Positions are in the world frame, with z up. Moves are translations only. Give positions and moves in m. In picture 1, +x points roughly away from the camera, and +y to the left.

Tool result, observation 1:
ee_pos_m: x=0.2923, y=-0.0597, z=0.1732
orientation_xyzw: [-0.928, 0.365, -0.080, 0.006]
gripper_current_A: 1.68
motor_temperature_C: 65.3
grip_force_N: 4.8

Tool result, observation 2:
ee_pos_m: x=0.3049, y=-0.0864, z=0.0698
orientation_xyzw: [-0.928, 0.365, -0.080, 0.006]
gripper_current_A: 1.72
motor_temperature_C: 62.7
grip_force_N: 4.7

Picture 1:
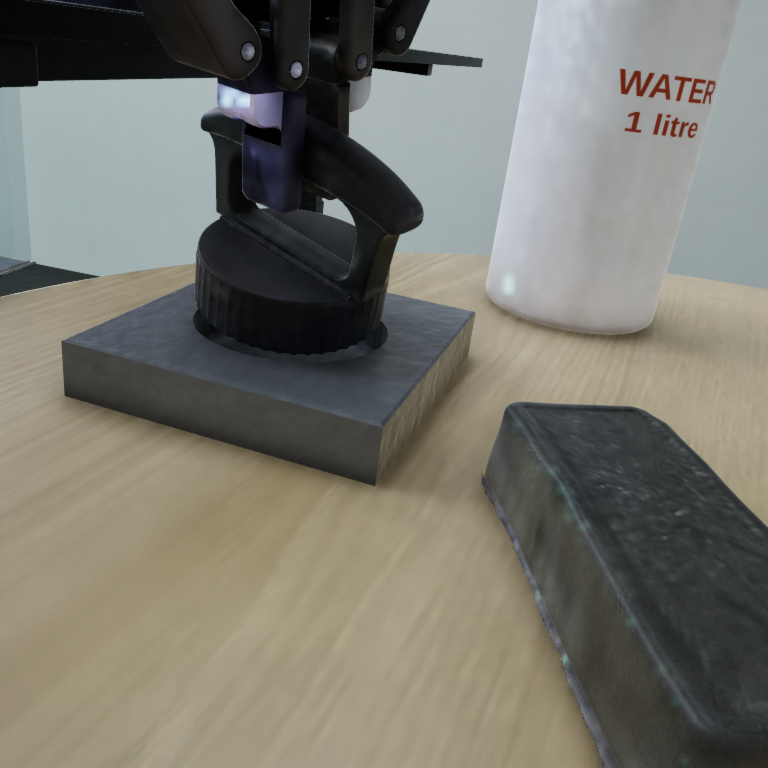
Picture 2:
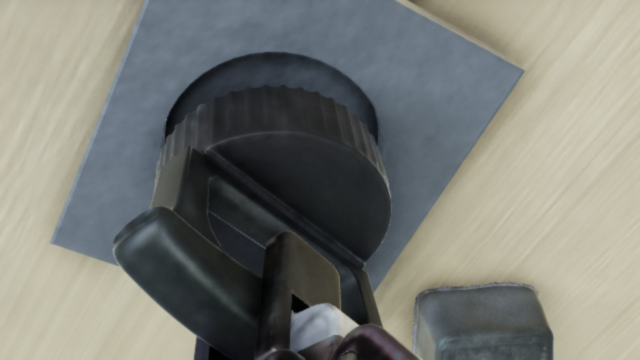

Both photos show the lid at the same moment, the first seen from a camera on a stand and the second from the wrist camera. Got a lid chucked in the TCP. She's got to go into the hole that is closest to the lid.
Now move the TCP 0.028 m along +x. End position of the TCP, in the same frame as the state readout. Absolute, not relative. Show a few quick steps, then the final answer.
Now at x=0.3049, y=-0.0864, z=0.0698
Move by x=0.0280, y=0.0000, z=0.0000
x: 0.3049 + 0.0280 = 0.3329
y: -0.0864 + 0.0000 = -0.0864
z: 0.0698 + 0.0000 = 0.0698
Answer: x=0.3329, y=-0.0864, z=0.0698
